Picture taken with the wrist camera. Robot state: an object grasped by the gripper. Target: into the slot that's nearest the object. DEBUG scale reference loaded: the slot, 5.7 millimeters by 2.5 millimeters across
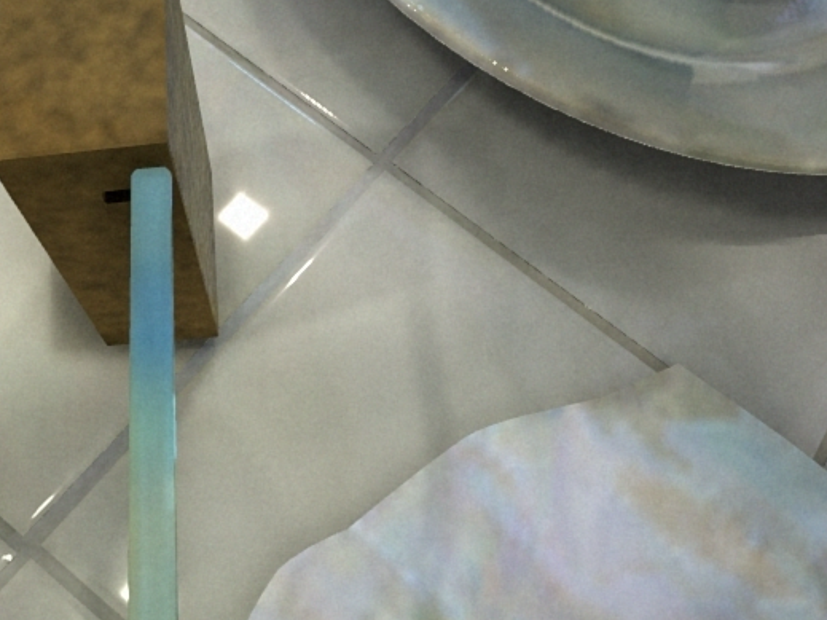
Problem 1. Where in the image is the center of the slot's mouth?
[124, 195]
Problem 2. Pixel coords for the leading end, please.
[151, 171]
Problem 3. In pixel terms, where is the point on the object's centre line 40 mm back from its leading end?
[151, 501]
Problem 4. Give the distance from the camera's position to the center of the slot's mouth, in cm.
9.4 cm
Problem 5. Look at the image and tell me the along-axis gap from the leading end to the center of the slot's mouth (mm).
1.9 mm
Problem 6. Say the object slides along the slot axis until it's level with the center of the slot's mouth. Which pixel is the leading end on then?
[151, 158]
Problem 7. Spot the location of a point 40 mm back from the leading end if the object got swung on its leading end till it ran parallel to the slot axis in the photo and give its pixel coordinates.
[155, 502]
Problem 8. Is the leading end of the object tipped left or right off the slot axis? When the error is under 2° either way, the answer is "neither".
neither
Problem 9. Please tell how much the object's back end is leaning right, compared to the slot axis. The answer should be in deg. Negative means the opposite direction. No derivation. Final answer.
-1
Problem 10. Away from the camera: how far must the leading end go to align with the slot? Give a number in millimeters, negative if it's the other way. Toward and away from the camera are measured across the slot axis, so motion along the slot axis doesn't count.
7.4
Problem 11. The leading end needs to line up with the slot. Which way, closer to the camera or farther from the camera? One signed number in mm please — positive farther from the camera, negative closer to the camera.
7.4
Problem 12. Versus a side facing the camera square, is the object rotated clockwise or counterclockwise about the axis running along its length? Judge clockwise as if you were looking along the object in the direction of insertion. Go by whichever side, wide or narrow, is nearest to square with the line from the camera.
Counterclockwise
